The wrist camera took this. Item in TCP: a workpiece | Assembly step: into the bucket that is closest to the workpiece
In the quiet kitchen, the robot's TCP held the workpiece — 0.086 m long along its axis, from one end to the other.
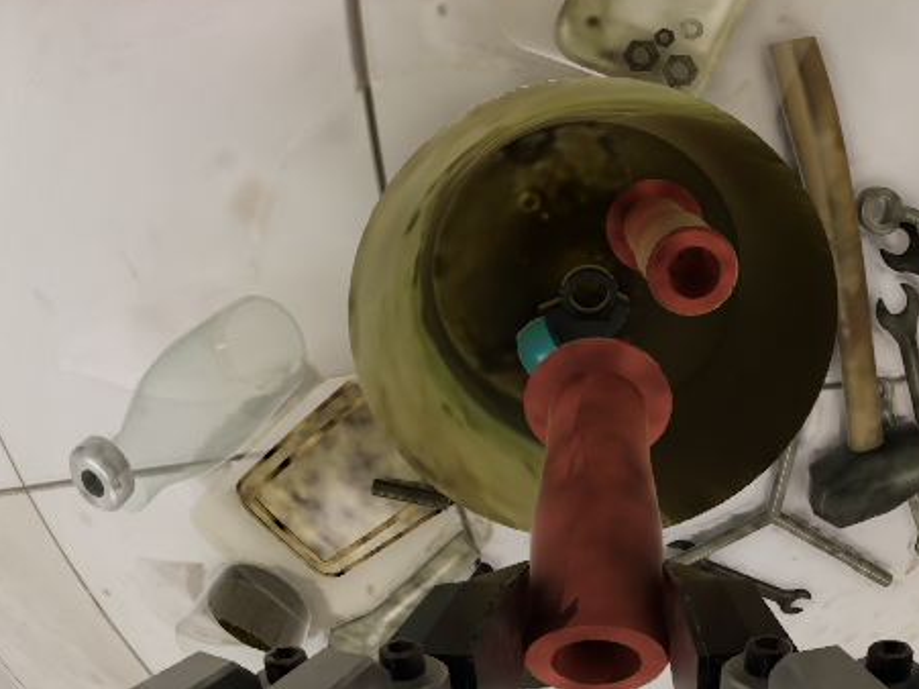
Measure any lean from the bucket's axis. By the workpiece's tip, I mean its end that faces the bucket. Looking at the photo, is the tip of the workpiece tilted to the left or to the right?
To the right.
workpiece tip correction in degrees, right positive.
-4
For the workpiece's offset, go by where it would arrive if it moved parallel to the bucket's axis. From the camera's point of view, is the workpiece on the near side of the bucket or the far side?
The far side.
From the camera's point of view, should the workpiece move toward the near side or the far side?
Toward the near side.
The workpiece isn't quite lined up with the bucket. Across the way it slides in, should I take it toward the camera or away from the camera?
toward
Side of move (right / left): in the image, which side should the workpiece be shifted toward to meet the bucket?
Right
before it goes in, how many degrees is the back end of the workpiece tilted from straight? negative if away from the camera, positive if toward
-6°
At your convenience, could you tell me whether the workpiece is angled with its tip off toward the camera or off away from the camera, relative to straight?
Toward
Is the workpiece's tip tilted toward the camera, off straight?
Yes.
